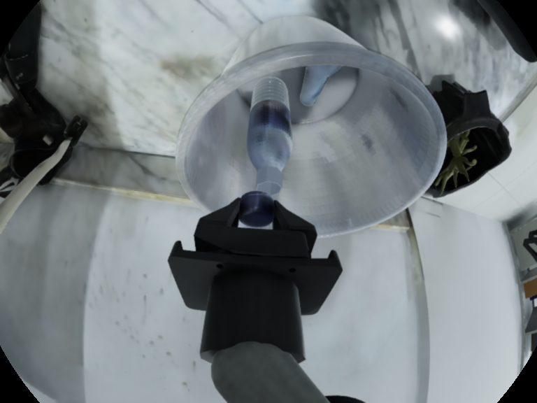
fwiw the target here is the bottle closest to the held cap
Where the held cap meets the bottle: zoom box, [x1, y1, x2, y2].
[210, 140, 310, 240]
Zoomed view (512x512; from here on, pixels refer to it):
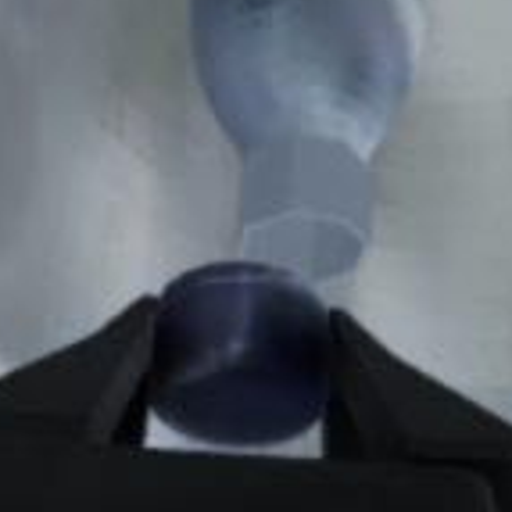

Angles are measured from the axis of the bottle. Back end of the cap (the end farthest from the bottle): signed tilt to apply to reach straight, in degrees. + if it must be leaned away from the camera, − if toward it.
6°

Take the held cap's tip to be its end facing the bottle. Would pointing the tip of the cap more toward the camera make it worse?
No

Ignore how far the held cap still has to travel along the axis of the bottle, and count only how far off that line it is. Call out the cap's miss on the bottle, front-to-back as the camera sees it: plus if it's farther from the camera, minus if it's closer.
-8 mm

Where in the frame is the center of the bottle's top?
(303, 250)

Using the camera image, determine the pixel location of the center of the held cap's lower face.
(242, 307)

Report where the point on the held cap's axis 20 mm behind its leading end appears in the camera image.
(237, 393)

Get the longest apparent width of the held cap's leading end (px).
167 px

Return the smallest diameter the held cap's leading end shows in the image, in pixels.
99 px

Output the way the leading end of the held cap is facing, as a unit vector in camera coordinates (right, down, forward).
[0.02, -0.81, 0.58]

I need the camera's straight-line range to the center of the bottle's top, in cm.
23.0 cm

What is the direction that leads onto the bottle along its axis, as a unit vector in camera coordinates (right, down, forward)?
[0.01, -0.87, 0.50]

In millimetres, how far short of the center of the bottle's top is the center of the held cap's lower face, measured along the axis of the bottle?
19 mm

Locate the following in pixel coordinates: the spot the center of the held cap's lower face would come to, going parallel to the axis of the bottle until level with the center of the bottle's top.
(245, 227)

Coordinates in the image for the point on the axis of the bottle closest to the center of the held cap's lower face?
(302, 329)

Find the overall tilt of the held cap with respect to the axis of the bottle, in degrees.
6°
